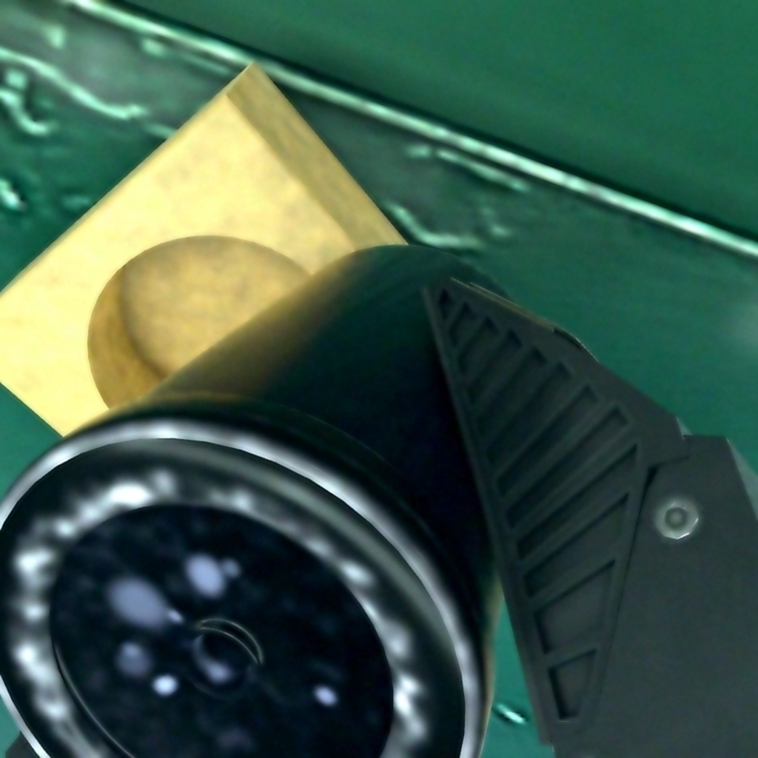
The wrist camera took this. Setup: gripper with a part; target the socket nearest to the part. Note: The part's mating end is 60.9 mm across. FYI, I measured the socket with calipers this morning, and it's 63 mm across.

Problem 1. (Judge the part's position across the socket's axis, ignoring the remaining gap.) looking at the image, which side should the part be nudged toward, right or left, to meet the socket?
left
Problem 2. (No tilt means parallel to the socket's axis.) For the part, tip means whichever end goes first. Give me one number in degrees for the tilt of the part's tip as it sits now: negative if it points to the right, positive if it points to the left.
-15°
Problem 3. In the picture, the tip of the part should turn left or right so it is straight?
left
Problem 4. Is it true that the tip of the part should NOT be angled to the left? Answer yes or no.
no
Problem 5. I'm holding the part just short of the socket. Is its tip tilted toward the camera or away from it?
Away from the camera.
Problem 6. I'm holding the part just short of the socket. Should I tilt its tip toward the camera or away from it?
Toward the camera.
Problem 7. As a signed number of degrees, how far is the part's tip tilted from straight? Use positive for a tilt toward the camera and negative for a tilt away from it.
-5°
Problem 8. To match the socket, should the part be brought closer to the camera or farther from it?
Farther
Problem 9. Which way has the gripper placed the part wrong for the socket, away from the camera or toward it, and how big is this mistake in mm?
Toward the camera, 13 mm.
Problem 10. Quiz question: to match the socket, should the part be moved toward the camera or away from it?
Away from it
